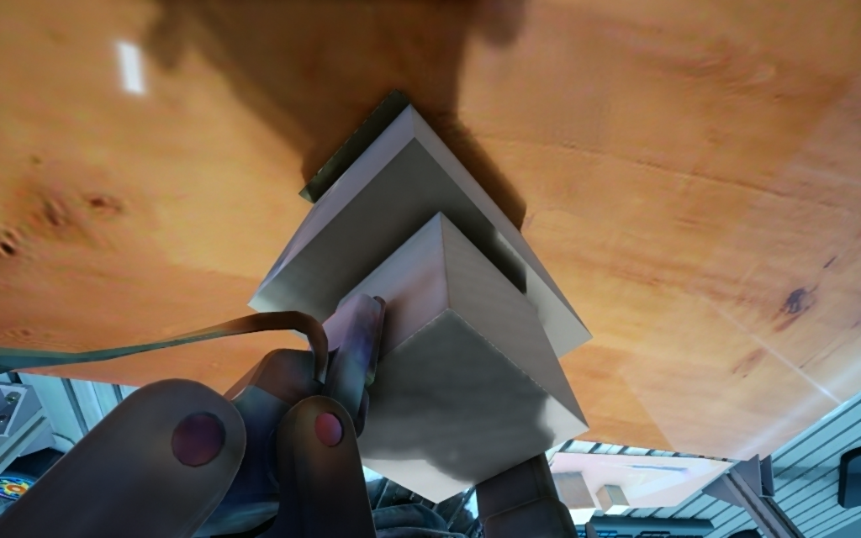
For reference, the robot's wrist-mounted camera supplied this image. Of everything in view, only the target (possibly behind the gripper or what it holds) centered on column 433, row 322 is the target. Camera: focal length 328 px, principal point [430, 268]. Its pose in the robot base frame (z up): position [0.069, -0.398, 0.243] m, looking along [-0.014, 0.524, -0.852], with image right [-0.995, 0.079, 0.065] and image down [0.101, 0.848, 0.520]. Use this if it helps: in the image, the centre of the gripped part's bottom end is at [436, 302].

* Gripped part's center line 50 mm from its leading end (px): [440, 402]
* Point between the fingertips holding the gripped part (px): [434, 364]
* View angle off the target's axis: 41°
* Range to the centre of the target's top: 15.5 cm
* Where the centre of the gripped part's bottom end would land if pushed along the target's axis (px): [435, 295]
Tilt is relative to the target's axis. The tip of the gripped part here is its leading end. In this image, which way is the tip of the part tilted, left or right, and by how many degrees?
Right, 3 degrees
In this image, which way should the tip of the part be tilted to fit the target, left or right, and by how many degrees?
Left, 3 degrees
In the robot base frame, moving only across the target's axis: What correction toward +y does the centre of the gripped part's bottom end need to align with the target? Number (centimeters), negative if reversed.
1.55
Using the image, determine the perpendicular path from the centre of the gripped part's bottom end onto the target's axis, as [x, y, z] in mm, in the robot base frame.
[2.0, 15.5, 0.0]
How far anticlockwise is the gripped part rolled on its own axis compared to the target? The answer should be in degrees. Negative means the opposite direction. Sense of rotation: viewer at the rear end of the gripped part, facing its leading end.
1
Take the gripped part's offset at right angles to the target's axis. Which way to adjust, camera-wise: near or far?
Far.
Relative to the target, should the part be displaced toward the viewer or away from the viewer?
Away from the viewer
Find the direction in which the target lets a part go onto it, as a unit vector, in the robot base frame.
[0.00, 0.00, -1.00]
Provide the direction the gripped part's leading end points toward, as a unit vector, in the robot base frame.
[-0.05, 0.02, -1.00]
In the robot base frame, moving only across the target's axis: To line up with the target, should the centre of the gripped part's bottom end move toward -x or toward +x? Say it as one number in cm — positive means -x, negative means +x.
-0.20
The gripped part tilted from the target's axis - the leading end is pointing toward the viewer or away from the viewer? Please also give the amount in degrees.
Away, 1°
